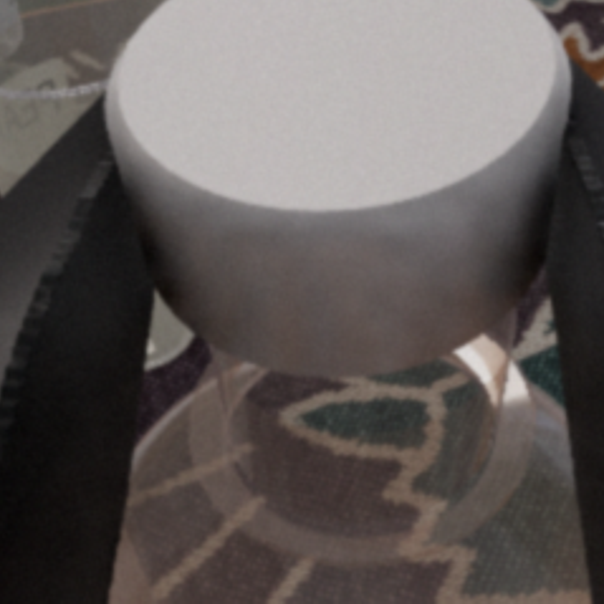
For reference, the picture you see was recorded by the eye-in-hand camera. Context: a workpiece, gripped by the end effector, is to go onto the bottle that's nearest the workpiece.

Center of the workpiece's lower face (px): (345, 207)
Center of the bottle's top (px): (363, 407)
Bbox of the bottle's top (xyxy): [188, 285, 537, 557]
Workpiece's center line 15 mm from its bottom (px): (335, 56)
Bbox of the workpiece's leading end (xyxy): [142, 81, 552, 377]
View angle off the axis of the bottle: 35 degrees
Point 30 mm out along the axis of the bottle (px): (363, 206)
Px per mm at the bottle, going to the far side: 7.4
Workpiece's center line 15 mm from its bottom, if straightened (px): (340, 47)
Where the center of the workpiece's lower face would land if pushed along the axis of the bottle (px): (350, 437)

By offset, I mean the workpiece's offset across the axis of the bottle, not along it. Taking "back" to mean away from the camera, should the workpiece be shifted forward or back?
back

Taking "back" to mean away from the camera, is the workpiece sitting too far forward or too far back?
too far forward

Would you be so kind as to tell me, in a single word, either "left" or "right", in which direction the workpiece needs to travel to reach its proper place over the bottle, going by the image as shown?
right

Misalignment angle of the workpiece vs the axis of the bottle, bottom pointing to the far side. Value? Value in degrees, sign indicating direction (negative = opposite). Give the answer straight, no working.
4

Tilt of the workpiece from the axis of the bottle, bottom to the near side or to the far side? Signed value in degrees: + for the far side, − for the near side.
4
